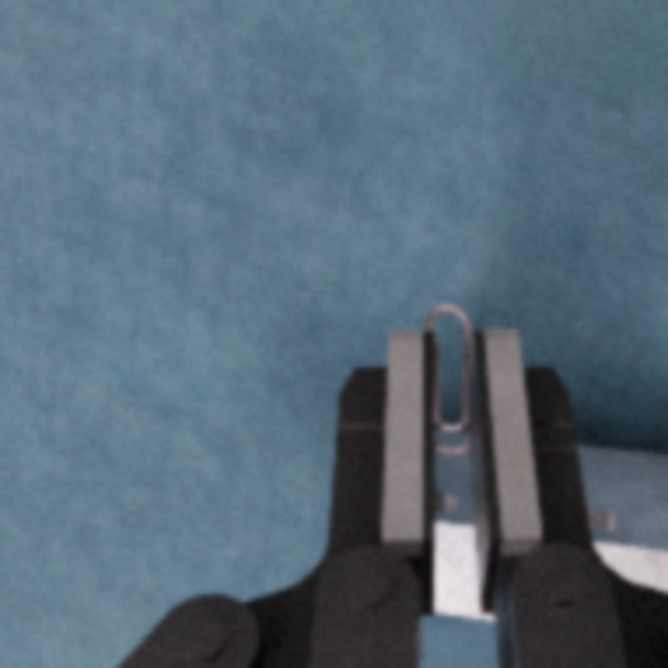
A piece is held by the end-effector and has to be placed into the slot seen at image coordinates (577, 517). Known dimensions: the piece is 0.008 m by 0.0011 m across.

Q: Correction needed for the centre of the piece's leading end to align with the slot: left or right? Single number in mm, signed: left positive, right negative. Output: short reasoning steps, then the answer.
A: Leading end at (449, 452), slot at (577, 517)
Gap along the axis ≈ 14.4 mm
Pushed straight in, it lands at (448, 520)
Its miss has a component of 128.1 px left
Scale that way ≈ 5.59 px/mm
Offset = 128.1 / 5.59 = 22.9 mm
=> -22.9

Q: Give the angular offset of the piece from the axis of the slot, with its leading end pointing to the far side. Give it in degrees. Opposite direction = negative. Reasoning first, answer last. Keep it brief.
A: Leading end at (449, 452)
20 mm back along its center line: (451, 351)
If it were straight, that would be at (451, 347)
The difference has a component of 3.9 px to the near side
At about 2.94 px/mm, that's 3.9 / 2.94 = 1.3 mm
Its rear end leans asin(1.3 / 20) = 4° that way, so its leading end points to the far side
=> 4

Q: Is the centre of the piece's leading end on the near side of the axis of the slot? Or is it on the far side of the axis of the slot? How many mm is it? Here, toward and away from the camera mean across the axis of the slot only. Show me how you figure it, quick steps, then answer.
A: Leading end at (449, 452), slot at (577, 517)
Gap along the axis ≈ 14.4 mm
Pushed straight in, it lands at (448, 520)
Its miss has a component of 11.3 px to the near side
Scale that way ≈ 3.43 px/mm
Offset = 11.3 / 3.43 = 3.3 mm
=> Near side, 3.3 mm

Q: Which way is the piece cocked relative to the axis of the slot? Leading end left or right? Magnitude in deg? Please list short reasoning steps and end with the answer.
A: Leading end at (449, 452)
20 mm back along its center line: (451, 351)
If it were straight, that would be at (451, 347)
The difference has a component of 0.8 px right
At about 6.33 px/mm, that's 0.8 / 6.33 = 0.1 mm
Its rear end leans asin(0.1 / 20) = 0° that way
=> 0°
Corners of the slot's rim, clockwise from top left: (542, 502), (615, 511), (614, 533), (538, 523)
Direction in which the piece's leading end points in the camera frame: [-0.01, 0.81, 0.59]
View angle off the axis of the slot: 53°
